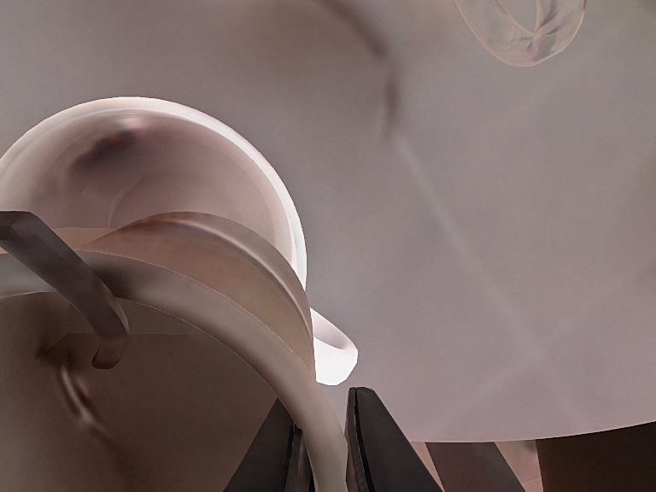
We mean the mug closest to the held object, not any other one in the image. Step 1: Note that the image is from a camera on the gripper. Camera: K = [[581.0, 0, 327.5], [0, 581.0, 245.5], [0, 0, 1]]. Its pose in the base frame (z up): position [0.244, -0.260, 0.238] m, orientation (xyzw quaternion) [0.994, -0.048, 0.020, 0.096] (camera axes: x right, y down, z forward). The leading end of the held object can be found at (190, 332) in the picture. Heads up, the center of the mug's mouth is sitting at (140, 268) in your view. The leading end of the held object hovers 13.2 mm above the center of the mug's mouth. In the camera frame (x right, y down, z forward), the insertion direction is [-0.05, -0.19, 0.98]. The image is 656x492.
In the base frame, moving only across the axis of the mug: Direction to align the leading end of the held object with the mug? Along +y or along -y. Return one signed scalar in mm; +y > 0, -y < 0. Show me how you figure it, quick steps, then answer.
Move right ≈ -16.8 mm, along [1.00, -0.09, 0.00]
Move toward the bottom of the picture ≈ -16.2 mm, along [-0.09, -1.00, 0.00]
y: -16.8 × -0.09 + -16.2 × -1.0 = 17.7 mm
So: 17.7

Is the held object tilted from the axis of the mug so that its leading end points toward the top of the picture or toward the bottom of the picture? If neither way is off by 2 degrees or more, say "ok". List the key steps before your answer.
Leading end at (190, 332)
50 mm back along its center line: (141, 416)
If it were straight, that would be at (145, 413)
The difference has a component of 2.5 px toward the bottom of the picture
At about 4.52 px/mm, that's 2.5 / 4.52 = 0.6 mm
Its back end leans asin(0.6 / 50) = 1° that way, so its leading end points toward the top of the picture
So: ok

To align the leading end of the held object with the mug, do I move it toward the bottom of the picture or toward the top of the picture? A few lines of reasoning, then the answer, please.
Leading end at (190, 332), mug at (140, 268)
Gap along the axis ≈ 13.2 mm
Pushed straight in, it lands at (198, 318)
Its miss has a component of 50.8 px toward the bottom of the picture
Scale that way ≈ 3.13 px/mm
Offset = 50.8 / 3.13 = 16.2 mm
So: up

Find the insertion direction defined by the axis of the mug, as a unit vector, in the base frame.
[0.00, 0.00, -1.00]

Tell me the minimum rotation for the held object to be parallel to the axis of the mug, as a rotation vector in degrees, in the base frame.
[-1, 1, 0]

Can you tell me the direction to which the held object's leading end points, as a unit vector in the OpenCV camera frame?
[-0.03, -0.20, 0.98]

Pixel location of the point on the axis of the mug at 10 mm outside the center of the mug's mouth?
(130, 275)

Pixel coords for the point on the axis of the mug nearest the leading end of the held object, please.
(127, 278)
